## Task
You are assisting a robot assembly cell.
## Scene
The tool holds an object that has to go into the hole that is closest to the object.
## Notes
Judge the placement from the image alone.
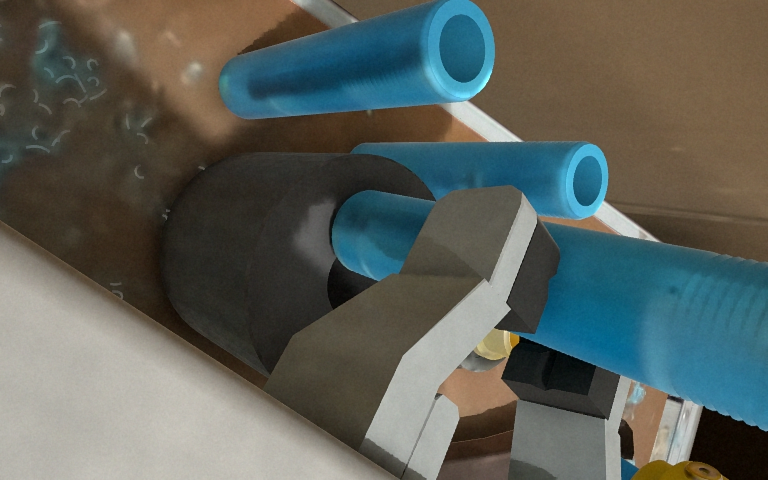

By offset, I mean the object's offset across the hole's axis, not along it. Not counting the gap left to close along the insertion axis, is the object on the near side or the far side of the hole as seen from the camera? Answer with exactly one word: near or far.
near

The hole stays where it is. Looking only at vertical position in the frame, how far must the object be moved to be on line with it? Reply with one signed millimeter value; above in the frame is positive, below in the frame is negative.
-13 mm

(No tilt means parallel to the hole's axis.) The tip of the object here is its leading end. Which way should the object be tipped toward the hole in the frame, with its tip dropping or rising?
dropping

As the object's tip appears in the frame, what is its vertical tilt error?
Tip tilted up

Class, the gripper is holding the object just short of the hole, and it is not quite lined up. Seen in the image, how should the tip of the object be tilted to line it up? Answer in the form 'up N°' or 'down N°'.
down 3°
